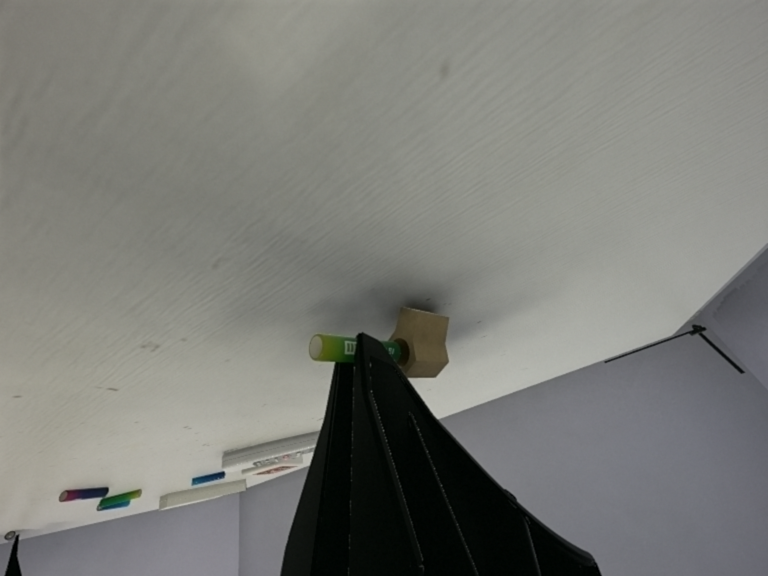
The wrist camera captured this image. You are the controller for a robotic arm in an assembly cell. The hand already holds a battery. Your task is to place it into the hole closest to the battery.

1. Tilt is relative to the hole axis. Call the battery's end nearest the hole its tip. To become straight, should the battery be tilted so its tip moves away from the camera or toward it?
It should be tilted so its tip moves toward the camera.
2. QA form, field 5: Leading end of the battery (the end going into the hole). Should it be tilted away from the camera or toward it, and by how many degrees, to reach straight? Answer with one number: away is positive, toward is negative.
-5°
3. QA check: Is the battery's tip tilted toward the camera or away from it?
The tip is tilted 5° away from the camera.
